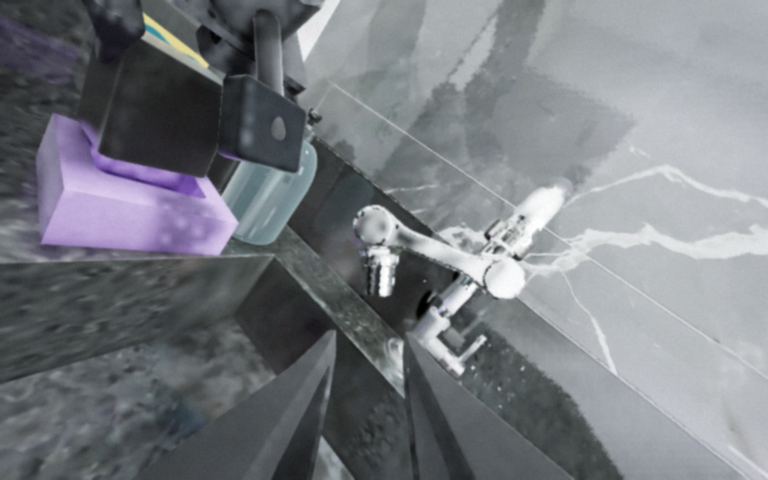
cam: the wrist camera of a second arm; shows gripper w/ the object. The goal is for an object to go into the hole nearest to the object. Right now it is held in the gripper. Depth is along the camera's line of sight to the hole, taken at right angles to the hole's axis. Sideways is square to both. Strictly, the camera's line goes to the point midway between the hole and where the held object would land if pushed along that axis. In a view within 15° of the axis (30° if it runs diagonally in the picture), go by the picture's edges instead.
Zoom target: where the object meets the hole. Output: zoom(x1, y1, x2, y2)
zoom(0, 0, 290, 290)
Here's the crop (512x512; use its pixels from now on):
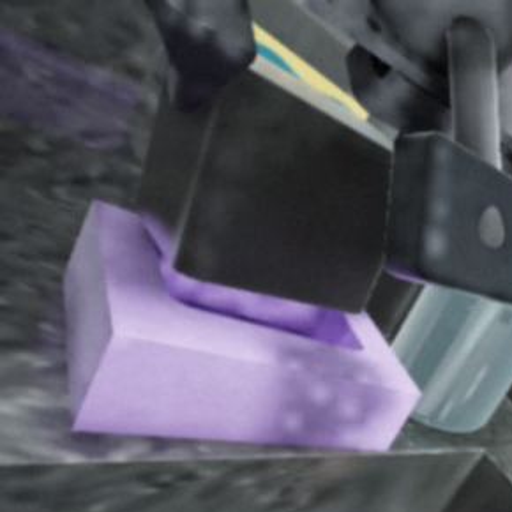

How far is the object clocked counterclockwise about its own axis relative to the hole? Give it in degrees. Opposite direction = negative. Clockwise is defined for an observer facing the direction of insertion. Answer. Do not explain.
7

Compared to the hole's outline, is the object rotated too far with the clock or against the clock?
against

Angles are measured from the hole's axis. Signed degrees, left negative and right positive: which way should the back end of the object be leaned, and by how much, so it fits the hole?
+5°

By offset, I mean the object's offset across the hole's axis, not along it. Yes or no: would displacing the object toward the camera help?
Yes

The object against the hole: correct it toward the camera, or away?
toward the camera

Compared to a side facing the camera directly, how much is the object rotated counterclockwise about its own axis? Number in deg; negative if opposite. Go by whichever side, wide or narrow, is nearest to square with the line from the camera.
21

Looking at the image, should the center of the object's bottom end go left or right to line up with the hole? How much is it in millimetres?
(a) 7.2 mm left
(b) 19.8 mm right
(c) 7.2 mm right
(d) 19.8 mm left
c

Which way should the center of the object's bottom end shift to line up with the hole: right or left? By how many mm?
Right, 7.2 mm

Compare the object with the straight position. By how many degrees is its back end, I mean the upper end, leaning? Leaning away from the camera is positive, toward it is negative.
-2°

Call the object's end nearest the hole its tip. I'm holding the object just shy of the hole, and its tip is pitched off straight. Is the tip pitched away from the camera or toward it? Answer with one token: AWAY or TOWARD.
AWAY

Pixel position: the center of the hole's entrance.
(268, 297)

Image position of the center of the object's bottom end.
(260, 265)

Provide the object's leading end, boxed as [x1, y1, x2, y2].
[128, 201, 367, 317]

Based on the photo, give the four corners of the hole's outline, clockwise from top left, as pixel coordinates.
(150, 231), (330, 294), (367, 353), (170, 302)

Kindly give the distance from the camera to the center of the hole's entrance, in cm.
29.5 cm

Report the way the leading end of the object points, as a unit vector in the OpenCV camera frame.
[-0.57, 0.78, 0.26]

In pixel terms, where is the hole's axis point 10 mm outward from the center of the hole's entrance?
(276, 280)

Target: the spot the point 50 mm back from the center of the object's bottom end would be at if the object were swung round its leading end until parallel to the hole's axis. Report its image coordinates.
(304, 177)
